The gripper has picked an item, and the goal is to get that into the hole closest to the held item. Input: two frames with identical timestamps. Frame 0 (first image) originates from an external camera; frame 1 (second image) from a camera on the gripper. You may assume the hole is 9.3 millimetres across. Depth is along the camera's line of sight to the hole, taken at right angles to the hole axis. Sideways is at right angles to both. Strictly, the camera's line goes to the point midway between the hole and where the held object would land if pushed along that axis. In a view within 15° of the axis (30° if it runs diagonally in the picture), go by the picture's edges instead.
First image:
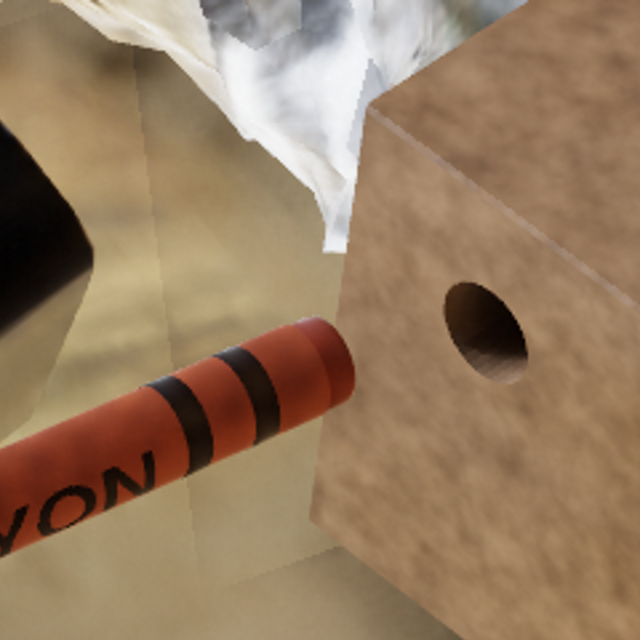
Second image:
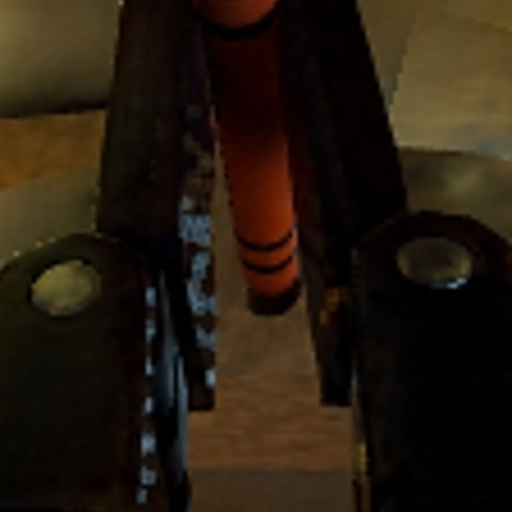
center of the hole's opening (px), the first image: (485, 332)
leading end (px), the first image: (332, 357)
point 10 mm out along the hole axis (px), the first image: (401, 389)
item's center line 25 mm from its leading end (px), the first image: (74, 470)
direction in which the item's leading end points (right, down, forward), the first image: [0.79, -0.39, 0.47]
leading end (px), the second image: (269, 271)
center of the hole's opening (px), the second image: (270, 288)
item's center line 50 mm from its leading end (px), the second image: (245, 68)
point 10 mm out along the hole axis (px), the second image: (254, 260)
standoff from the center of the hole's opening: 14.9 mm
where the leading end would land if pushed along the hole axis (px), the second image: (292, 313)
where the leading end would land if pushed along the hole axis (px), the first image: (459, 273)

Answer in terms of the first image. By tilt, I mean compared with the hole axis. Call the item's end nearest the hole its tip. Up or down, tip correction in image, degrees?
Up 9°

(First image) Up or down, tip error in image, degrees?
Down 9°

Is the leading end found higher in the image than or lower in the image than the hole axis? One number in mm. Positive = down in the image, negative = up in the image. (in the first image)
-5.2

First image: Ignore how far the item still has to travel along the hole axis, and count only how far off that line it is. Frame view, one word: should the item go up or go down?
down

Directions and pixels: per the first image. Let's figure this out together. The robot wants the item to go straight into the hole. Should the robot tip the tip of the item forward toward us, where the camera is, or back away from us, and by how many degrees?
Back away from us, 6 degrees.

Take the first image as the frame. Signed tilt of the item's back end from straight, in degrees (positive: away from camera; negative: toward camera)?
+6°
